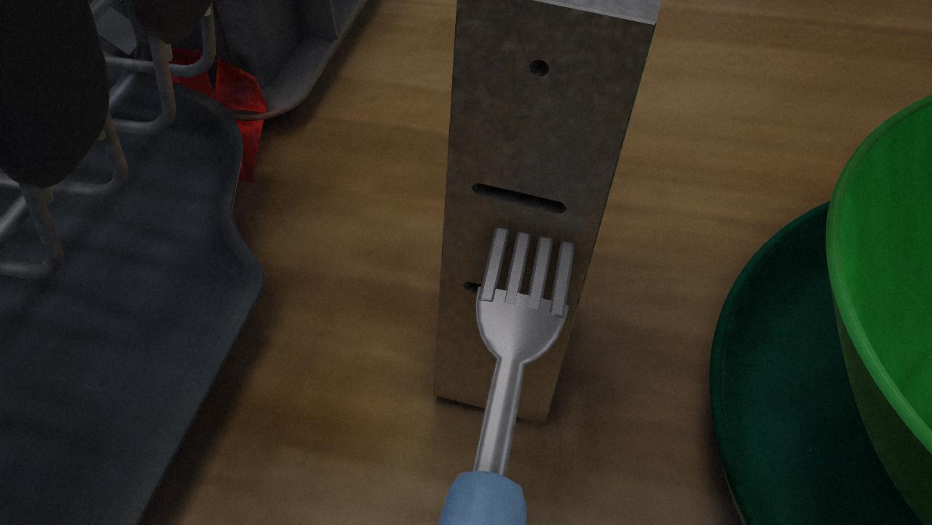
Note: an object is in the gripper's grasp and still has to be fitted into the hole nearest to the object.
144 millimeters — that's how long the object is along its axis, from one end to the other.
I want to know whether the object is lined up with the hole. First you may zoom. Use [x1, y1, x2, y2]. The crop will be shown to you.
[370, 130, 750, 510]
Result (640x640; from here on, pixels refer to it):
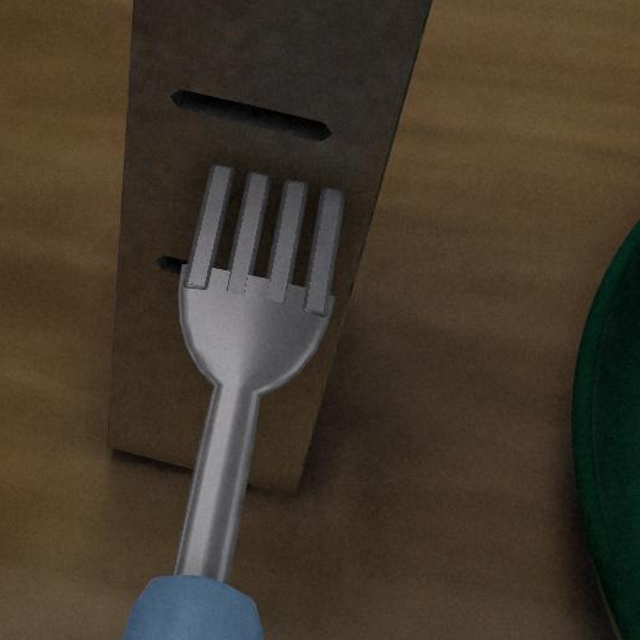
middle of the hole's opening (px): (250, 115)
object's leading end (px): (278, 178)
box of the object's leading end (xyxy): [211, 160, 346, 196]
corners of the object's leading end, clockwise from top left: (212, 160), (346, 188), (343, 196), (211, 168)
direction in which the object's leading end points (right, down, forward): [0.19, -0.77, 0.60]
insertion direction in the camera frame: [0.26, -0.73, 0.63]
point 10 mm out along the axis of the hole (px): (232, 172)
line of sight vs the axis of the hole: 45°
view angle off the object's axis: 50°
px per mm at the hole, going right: 8.0
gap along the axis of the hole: 0.1 cm
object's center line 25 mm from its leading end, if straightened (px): (234, 331)
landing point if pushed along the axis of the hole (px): (280, 170)
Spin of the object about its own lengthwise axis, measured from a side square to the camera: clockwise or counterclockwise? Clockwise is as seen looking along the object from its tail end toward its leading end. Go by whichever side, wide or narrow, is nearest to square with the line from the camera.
clockwise
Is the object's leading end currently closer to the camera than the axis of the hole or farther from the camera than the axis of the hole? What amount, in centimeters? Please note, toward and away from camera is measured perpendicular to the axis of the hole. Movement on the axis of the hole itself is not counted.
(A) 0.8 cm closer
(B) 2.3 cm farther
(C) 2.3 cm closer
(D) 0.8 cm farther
D
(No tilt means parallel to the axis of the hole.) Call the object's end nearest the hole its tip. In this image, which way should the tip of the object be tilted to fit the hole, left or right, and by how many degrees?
Right, 4 degrees
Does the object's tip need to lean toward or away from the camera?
It needs to lean away from the camera.
